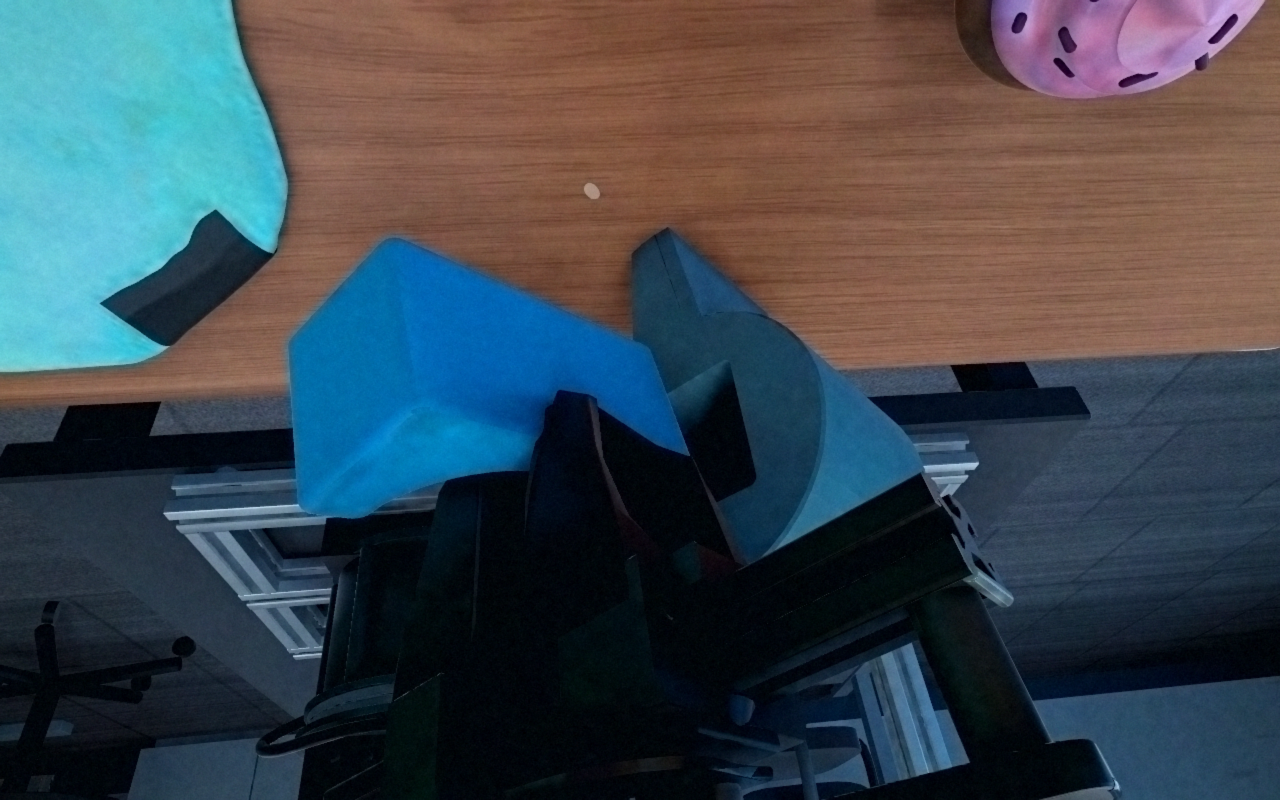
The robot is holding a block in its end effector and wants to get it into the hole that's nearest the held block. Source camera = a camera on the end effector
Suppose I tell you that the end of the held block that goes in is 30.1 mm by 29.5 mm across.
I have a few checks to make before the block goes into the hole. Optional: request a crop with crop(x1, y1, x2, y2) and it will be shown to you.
crop(150, 190, 760, 800)
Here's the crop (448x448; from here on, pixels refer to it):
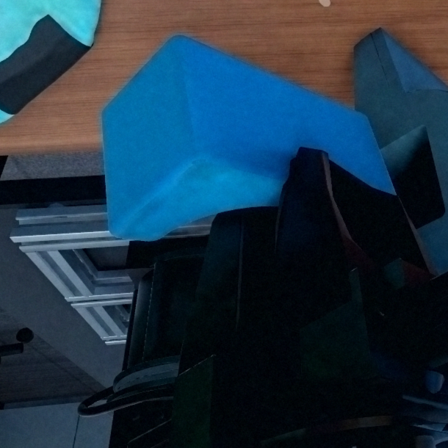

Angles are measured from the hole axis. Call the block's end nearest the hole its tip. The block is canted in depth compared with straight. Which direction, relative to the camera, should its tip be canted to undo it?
Toward the camera

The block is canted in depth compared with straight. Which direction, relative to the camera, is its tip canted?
Away from the camera

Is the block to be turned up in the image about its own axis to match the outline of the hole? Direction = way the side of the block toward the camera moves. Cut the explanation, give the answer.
no

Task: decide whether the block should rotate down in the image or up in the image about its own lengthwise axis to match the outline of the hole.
down

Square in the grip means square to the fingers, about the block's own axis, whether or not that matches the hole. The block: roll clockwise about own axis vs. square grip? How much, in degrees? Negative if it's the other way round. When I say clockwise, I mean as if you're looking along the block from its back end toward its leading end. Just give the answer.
0
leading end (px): [345, 188]
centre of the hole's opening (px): [391, 189]
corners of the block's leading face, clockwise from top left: [295, 169], [368, 114], [405, 211], [321, 263]
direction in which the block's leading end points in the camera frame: [0.61, 0.24, 0.76]
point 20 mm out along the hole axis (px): [345, 162]
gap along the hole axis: 15.8 mm
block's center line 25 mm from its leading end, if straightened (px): [274, 151]
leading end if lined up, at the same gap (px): [355, 168]
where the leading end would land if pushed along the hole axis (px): [382, 207]
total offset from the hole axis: 6.0 mm
